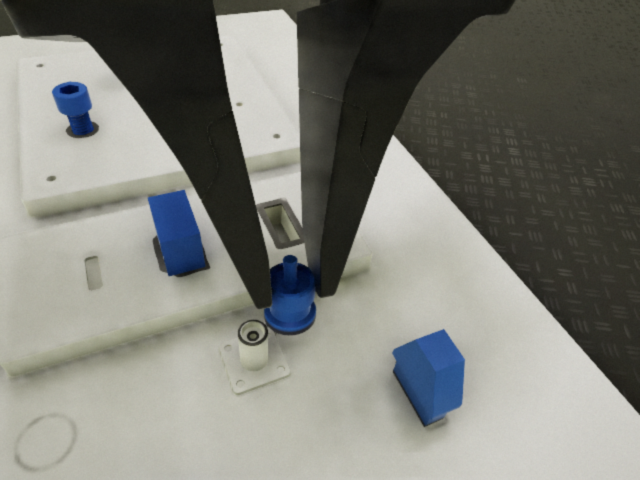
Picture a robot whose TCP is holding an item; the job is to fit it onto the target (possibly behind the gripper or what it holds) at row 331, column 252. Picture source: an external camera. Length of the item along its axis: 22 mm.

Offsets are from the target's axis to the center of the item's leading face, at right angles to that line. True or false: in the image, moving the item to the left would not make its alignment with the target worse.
True

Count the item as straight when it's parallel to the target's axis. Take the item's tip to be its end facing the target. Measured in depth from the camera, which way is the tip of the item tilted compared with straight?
Toward the camera

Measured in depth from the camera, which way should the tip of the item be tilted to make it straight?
Away from the camera

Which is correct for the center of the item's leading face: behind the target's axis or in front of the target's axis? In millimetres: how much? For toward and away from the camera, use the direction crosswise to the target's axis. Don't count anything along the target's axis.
4.1 mm behind

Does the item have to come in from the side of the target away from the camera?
Yes

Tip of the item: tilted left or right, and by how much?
Right by 2°

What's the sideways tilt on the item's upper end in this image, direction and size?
Left, 2°

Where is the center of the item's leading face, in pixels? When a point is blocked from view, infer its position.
[290, 315]

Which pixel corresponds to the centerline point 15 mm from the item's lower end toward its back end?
[290, 278]

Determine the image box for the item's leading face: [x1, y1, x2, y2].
[264, 296, 315, 336]

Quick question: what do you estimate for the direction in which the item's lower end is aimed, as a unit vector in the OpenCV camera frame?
[-0.04, 0.75, 0.66]

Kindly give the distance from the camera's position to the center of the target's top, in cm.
13.6 cm

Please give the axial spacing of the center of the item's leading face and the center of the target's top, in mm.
1.6

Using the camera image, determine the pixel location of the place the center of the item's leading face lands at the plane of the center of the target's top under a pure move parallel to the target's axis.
[289, 318]
